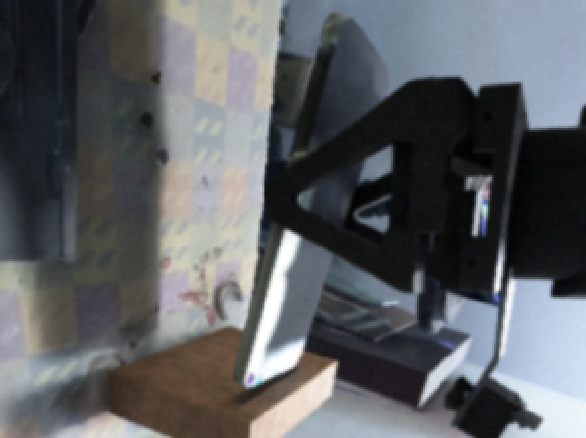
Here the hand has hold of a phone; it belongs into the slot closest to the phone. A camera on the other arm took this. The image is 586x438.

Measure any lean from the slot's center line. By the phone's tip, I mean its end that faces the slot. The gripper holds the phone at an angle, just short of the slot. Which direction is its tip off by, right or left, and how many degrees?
Left, 9 degrees
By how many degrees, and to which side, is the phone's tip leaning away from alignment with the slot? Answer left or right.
9 degrees, left
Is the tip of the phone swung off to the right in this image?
No.
